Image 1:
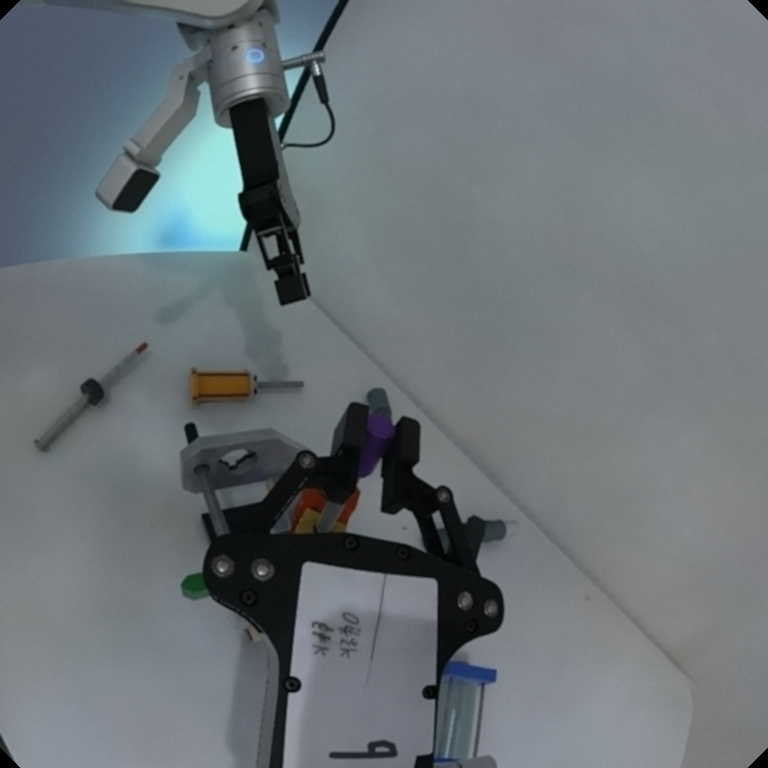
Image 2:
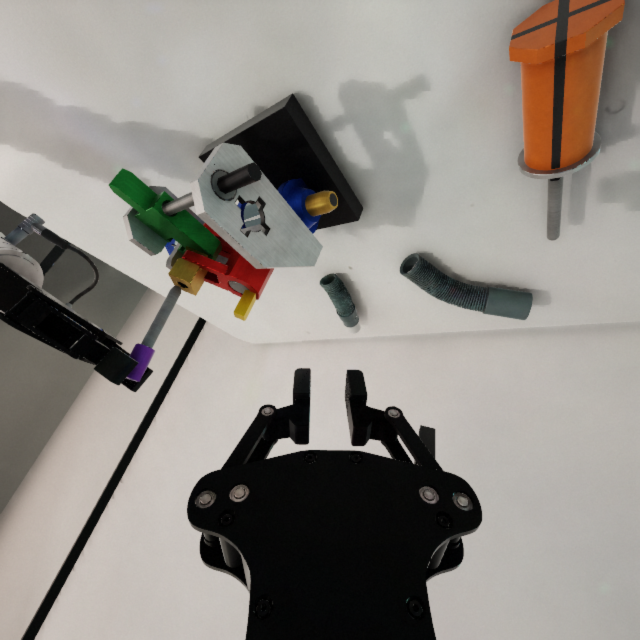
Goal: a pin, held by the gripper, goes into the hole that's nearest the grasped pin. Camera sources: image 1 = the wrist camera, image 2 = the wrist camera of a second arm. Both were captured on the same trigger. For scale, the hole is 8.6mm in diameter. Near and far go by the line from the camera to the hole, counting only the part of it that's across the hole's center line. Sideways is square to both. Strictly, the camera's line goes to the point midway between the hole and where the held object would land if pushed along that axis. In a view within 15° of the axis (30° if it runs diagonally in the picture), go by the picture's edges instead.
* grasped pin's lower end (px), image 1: (321, 530)
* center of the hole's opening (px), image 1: (322, 529)
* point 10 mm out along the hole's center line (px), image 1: (327, 521)
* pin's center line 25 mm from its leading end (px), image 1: (336, 502)
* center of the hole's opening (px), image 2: (182, 285)
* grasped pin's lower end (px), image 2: (178, 287)
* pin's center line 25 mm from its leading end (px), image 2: (163, 314)
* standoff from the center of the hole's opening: 0.0029 m
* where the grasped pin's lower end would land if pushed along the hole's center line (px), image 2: (179, 284)
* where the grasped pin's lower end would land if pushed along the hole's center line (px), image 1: (319, 532)

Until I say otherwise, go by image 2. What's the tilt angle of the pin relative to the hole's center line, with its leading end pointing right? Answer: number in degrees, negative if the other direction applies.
-3

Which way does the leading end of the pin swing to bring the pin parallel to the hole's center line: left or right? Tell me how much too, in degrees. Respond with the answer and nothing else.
3 degrees right

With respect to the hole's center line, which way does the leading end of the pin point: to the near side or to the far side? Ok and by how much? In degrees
2 degrees to the far side

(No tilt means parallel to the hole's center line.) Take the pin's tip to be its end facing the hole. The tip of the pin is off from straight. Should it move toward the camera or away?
toward
